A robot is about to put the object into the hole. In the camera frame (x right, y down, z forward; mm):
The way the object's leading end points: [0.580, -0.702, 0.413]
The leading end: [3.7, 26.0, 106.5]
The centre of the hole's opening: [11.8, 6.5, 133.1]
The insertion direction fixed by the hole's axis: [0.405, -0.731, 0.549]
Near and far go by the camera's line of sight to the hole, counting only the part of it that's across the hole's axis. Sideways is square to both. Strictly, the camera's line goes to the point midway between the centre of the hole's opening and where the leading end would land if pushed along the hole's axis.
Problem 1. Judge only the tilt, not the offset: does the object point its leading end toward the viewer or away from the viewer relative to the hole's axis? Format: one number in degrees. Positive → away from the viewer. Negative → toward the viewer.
-7.1

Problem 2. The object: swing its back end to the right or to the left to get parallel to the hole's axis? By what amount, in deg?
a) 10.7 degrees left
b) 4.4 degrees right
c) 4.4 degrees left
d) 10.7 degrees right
d

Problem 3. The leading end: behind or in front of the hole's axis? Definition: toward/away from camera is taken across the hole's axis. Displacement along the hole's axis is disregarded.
In front

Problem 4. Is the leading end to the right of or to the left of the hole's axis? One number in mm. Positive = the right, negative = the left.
+3.8
